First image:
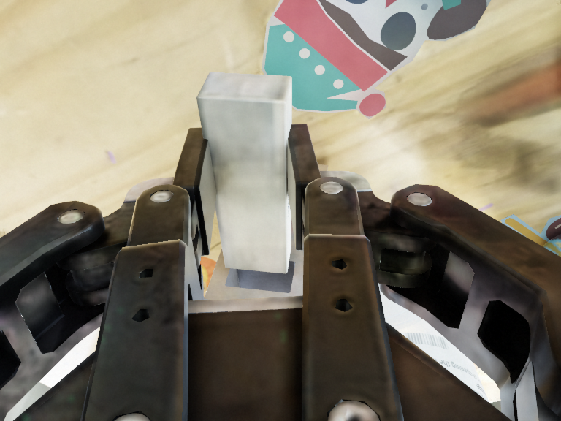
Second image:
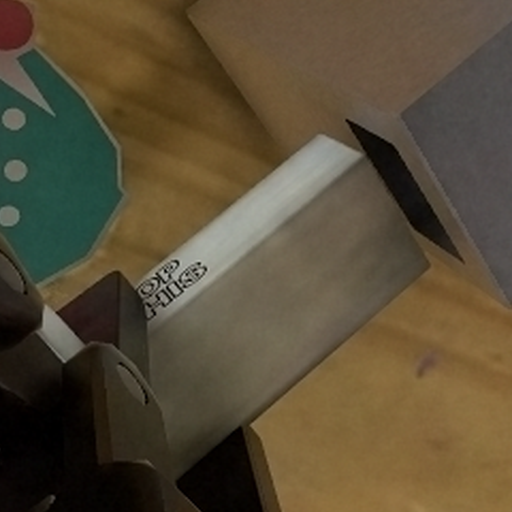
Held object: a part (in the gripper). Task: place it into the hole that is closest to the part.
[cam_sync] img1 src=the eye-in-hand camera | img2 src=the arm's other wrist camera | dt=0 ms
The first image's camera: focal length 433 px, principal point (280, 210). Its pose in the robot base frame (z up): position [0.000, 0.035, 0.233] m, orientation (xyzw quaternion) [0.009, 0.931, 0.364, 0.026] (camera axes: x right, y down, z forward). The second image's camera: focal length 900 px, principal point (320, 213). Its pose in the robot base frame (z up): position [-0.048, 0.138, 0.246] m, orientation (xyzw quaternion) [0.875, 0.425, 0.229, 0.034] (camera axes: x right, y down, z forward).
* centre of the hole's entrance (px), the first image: (260, 273)
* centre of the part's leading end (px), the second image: (377, 199)
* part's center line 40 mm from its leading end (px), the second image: (183, 361)
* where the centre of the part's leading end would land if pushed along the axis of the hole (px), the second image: (391, 187)
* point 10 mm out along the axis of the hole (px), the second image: (356, 231)
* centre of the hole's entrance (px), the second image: (404, 191)
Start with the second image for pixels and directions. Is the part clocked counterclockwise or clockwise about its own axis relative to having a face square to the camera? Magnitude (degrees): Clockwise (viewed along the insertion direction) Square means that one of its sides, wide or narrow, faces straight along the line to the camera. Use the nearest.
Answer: clockwise, 33°
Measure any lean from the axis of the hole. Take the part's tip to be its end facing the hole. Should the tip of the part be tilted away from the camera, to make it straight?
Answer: No
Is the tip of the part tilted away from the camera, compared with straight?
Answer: Yes
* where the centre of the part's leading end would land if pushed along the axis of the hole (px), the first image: (259, 261)
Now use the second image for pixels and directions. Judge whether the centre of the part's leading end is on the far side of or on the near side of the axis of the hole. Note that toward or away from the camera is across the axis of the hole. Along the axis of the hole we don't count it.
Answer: far side
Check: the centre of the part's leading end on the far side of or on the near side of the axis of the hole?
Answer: far side
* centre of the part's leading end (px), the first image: (258, 256)
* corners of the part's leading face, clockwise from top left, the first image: (232, 240), (291, 245), (287, 274), (224, 268)
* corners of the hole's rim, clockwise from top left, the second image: (343, 116), (393, 144), (466, 265), (413, 229)
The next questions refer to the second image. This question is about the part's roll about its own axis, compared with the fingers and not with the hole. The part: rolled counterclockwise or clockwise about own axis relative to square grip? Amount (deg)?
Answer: clockwise, 11°
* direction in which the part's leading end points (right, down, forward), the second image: [0.76, -0.63, 0.18]
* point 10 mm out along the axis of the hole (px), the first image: (259, 256)
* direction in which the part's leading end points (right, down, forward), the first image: [0.01, 0.71, 0.71]
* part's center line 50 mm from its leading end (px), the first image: (251, 157)
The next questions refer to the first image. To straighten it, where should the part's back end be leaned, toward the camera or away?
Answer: It should be leaned away from the camera.
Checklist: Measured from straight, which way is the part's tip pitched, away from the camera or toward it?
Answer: The tip is pitched 2° away from the camera.
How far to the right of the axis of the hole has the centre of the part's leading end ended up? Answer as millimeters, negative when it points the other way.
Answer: -0.1
